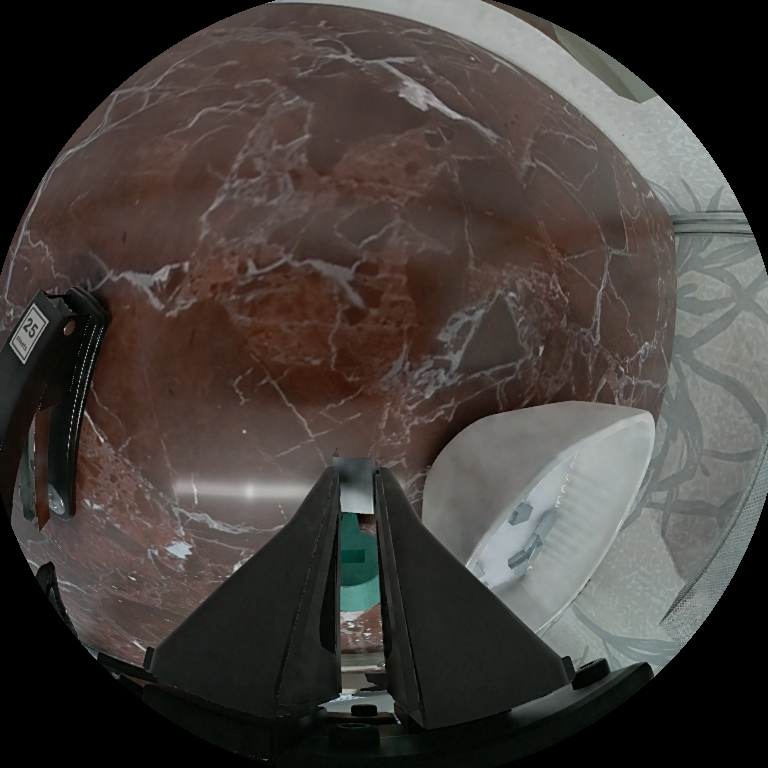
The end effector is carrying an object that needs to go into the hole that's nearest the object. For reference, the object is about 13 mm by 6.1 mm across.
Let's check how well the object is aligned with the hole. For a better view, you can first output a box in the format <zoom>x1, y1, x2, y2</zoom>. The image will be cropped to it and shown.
<zoom>260, 420, 460, 620</zoom>
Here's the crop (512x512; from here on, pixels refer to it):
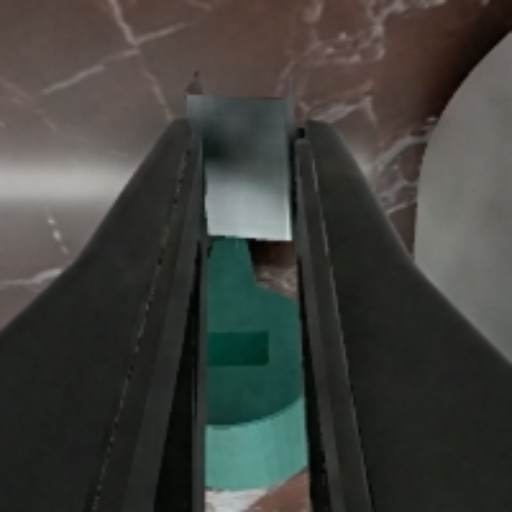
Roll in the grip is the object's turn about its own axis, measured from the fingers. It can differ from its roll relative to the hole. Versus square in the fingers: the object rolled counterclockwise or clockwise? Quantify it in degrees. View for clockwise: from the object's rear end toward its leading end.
10° clockwise
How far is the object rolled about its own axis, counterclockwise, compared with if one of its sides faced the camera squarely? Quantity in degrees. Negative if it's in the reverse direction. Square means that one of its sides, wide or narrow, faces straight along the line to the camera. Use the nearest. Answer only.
-14
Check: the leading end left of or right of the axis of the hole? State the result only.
right
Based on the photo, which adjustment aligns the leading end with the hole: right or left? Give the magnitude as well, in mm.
6.9 mm left
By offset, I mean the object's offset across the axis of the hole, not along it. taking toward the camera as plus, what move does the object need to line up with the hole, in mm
-5.4 mm
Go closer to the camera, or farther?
Farther.
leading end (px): (251, 223)
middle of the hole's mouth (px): (225, 349)
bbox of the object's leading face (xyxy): [202, 206, 299, 241]
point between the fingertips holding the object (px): (246, 154)
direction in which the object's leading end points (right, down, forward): [0.02, 0.96, 0.26]
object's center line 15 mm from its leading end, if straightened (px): (242, 138)
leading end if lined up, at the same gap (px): (201, 205)
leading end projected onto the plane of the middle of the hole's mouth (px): (268, 367)
